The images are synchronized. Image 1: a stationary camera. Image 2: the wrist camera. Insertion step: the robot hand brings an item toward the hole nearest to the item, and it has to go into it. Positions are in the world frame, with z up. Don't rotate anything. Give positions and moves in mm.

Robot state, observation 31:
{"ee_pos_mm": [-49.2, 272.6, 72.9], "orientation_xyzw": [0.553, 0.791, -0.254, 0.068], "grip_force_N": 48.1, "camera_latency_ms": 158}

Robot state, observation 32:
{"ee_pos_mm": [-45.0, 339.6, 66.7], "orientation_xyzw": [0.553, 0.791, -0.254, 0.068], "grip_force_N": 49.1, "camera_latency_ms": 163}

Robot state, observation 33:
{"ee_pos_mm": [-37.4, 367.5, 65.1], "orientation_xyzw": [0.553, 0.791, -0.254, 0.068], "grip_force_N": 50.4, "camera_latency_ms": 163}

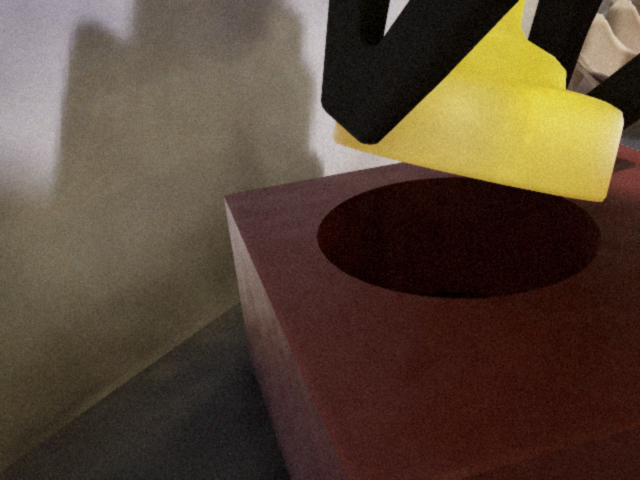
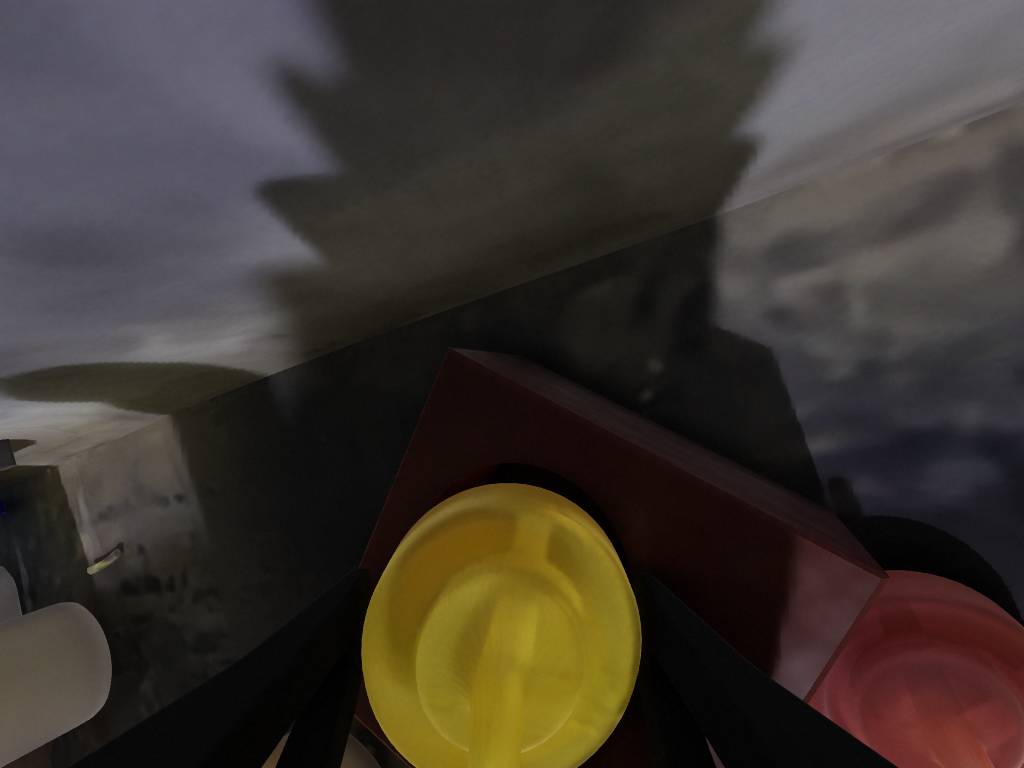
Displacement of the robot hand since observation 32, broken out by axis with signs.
[7.6, 27.9, -1.6]
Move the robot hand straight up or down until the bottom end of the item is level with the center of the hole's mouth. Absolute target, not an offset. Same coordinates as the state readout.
[-37.4, 367.5, 53.1]
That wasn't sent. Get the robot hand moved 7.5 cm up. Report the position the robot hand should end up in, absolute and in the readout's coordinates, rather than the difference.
[-37.4, 367.5, 140.1]
